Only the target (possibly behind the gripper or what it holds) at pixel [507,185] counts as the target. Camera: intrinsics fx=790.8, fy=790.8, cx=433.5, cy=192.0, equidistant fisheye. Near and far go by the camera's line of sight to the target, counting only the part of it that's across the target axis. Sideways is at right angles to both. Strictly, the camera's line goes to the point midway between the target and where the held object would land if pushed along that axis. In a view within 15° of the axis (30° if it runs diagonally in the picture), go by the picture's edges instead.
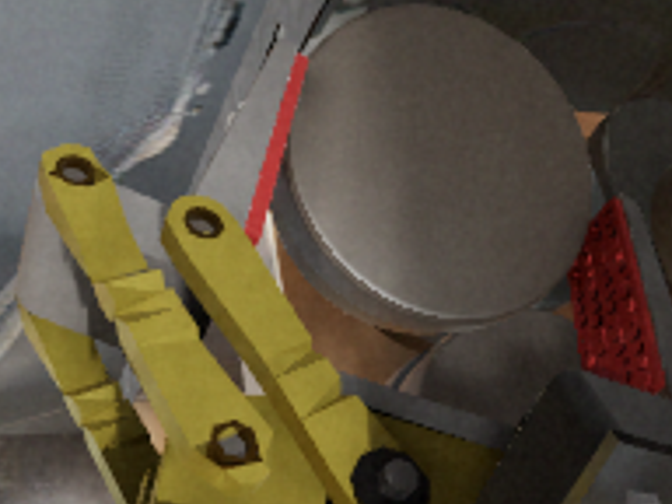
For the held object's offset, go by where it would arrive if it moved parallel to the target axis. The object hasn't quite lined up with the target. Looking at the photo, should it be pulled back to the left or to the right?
It should be pulled back to the right.

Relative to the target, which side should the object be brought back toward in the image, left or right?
Right

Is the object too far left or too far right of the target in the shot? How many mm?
Left, 19 mm

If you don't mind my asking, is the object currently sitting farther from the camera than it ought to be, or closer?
closer

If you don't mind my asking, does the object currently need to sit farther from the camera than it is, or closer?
farther

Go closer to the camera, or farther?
Farther.

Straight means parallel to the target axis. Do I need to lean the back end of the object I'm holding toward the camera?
No.

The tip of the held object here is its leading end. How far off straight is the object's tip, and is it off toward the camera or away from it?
10°, away from the camera
